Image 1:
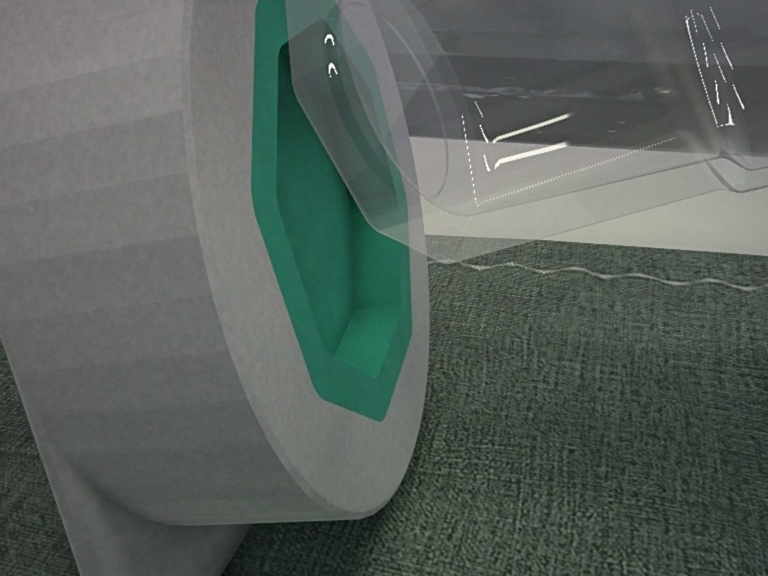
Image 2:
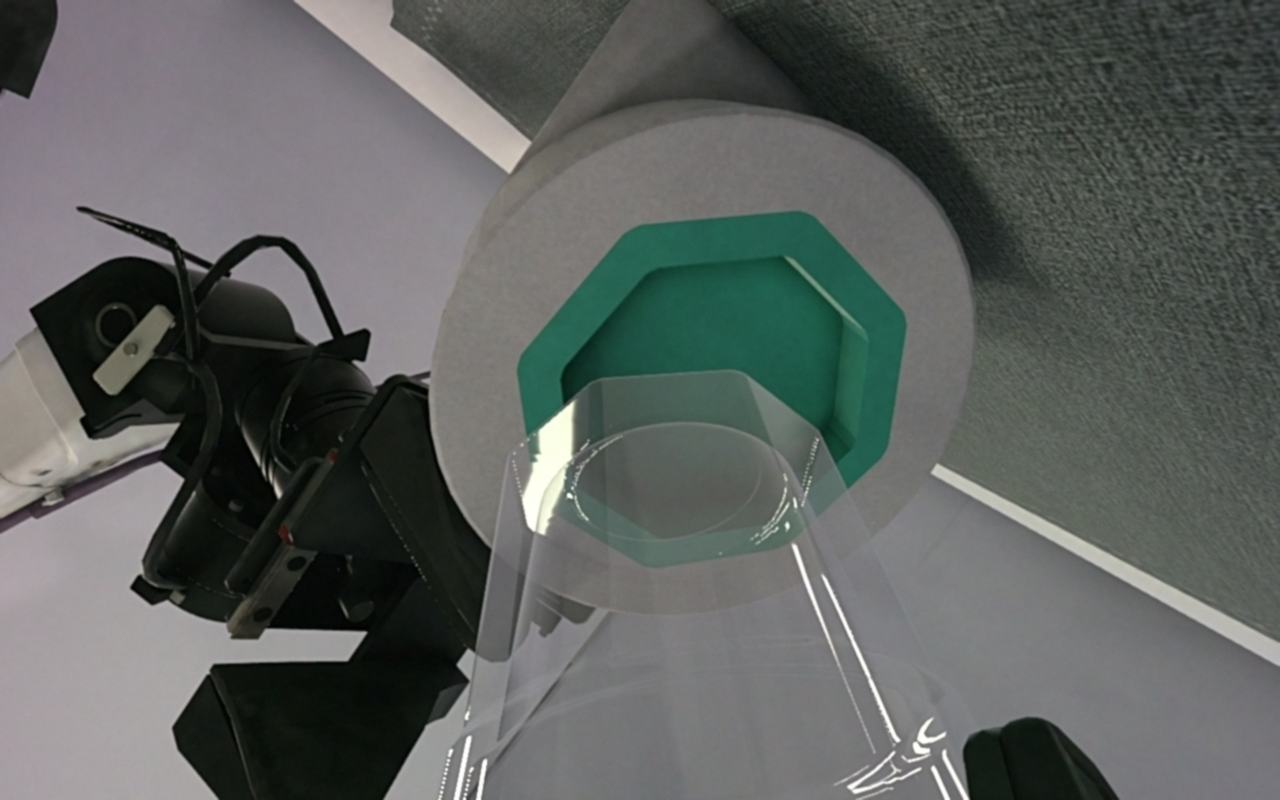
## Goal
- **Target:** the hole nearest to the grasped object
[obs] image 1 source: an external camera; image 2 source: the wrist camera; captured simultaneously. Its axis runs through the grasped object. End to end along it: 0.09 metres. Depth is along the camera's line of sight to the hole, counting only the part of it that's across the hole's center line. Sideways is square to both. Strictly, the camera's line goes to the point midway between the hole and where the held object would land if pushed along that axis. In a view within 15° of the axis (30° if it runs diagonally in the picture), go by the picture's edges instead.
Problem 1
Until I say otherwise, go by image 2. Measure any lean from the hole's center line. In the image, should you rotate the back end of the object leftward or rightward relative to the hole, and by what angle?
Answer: Rightward, 11°
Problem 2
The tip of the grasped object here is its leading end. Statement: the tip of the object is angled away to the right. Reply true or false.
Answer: true
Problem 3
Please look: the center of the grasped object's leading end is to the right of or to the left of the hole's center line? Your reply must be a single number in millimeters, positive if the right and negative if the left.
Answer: -17
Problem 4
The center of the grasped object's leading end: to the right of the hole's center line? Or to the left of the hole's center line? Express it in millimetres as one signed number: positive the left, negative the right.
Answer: 17
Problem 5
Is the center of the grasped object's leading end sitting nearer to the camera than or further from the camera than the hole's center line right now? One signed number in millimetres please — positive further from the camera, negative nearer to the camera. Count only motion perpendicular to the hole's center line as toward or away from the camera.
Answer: 3
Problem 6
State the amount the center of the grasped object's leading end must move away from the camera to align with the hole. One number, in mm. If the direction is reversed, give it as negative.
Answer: -3
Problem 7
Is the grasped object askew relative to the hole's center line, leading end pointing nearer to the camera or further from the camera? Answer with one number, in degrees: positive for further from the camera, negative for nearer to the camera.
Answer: -13
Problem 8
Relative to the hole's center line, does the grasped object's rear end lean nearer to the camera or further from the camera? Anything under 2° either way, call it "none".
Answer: further
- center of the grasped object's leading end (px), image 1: (390, 103)
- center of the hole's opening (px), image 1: (350, 201)
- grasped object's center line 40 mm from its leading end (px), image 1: (585, 8)
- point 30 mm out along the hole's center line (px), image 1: (497, 177)
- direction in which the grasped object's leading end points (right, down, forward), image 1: [-0.82, 0.28, 0.50]
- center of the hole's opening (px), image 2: (719, 411)
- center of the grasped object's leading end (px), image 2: (664, 482)
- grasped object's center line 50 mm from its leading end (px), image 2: (701, 736)
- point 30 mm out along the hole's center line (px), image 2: (765, 488)
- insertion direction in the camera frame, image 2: [-0.17, -0.45, 0.88]
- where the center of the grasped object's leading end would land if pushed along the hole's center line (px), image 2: (653, 453)
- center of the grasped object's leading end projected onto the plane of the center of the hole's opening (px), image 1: (334, 114)
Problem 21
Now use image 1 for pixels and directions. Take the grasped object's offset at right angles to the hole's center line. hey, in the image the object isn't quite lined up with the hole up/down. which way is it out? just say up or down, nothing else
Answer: up
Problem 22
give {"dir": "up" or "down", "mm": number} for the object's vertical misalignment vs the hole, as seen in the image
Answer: {"dir": "up", "mm": 17}
